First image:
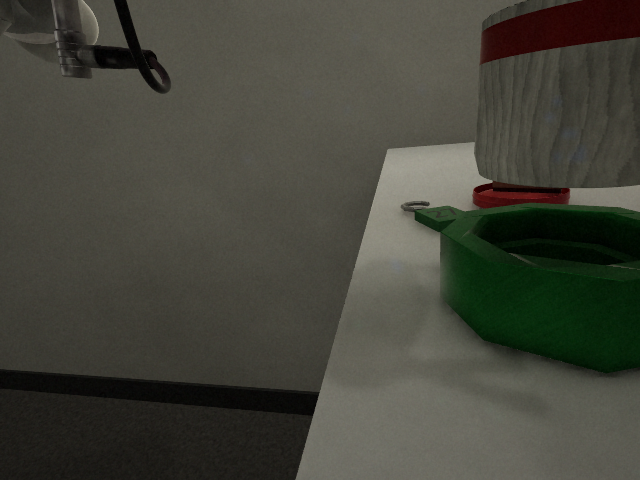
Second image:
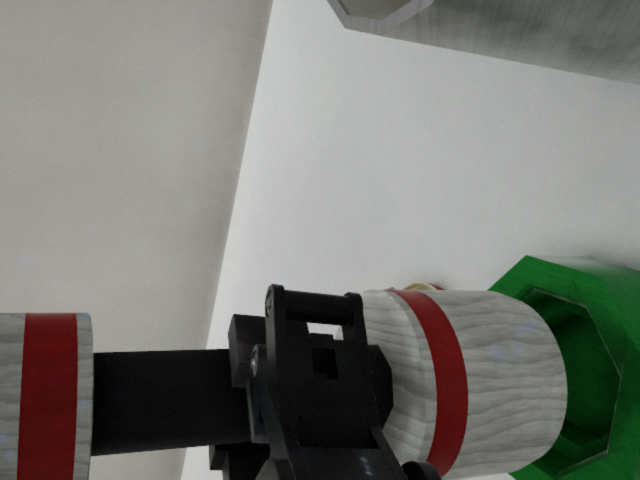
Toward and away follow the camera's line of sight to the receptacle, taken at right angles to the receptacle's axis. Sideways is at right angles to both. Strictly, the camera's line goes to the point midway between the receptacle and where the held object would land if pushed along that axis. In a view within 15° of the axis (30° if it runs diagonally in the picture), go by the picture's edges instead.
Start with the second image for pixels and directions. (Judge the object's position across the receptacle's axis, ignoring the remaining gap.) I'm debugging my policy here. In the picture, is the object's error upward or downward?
Upward

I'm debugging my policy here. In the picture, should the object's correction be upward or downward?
Downward

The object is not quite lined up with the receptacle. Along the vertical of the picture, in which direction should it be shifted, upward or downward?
Downward

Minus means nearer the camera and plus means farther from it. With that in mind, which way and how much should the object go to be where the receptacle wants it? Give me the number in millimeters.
+8.5 mm

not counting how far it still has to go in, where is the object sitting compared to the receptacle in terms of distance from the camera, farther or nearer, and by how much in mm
nearer, 8.5 mm

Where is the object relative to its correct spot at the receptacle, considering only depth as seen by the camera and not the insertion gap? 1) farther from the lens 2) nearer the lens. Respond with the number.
2
